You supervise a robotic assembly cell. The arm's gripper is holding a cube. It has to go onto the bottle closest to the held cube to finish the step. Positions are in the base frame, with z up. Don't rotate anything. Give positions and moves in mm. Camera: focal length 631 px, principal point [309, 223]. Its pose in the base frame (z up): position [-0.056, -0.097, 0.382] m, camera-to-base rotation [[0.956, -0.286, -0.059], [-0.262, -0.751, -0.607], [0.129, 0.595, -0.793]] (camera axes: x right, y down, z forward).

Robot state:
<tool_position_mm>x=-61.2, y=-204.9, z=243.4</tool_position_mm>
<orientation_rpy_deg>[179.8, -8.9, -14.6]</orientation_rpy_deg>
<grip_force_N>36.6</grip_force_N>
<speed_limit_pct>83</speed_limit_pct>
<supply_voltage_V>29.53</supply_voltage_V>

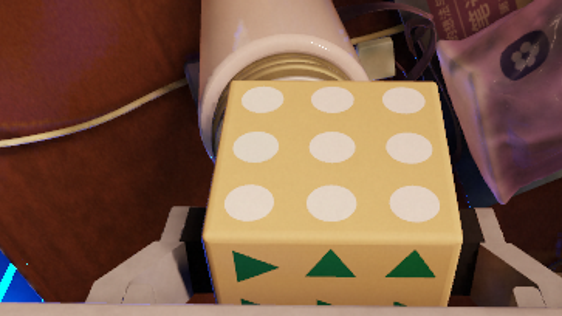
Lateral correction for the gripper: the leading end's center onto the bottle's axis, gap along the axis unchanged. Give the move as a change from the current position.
x=-11.3, y=-6.2, z=0.0
